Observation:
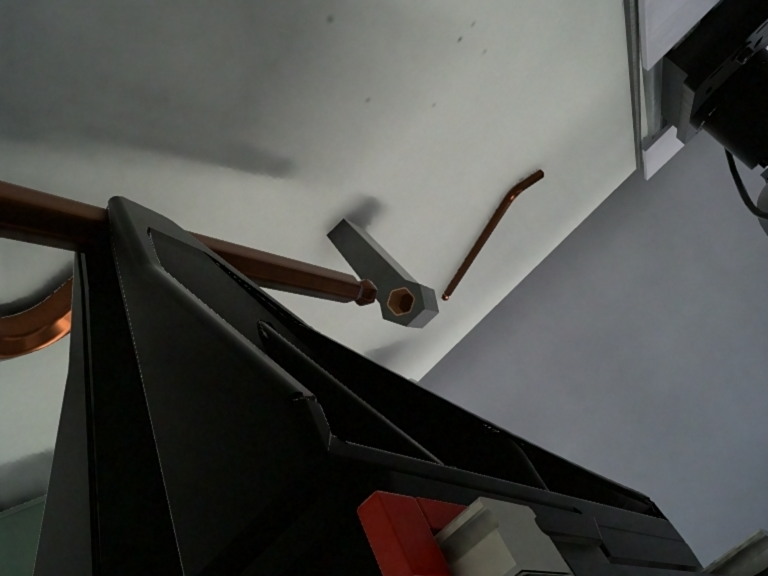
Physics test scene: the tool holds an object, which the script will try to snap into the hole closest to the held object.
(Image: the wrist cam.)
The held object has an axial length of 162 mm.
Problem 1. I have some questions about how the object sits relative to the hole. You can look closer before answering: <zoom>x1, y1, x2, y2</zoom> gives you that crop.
<zoom>300, 260, 430, 390</zoom>
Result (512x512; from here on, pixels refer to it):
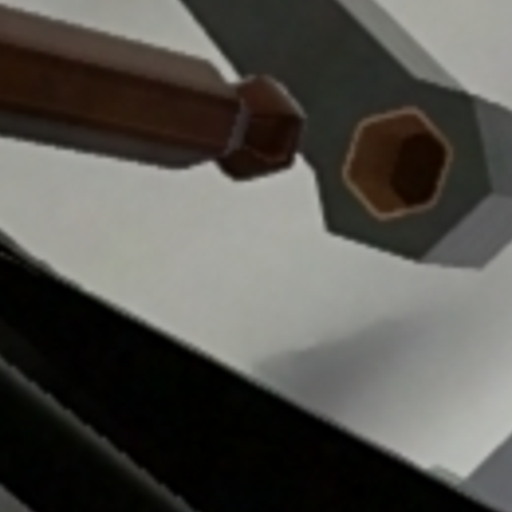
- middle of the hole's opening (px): (397,163)
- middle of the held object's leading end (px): (277,135)
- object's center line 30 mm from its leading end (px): (60,82)
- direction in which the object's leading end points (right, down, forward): [0.48, 0.13, 0.87]
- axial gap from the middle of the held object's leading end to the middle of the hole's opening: 50 mm
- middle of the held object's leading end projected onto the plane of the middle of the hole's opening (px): (428,173)
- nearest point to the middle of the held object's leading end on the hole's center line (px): (239,122)
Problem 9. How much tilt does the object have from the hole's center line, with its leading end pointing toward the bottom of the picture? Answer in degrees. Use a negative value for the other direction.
+3
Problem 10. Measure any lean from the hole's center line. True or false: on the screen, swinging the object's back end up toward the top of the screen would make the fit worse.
True
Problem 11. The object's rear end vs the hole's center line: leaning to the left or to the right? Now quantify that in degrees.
left, 13 degrees
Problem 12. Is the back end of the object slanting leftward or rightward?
It slants leftward.
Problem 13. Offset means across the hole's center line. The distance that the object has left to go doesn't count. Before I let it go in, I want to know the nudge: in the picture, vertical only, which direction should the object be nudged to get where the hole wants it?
Up
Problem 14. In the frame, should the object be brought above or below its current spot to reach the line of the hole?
Above
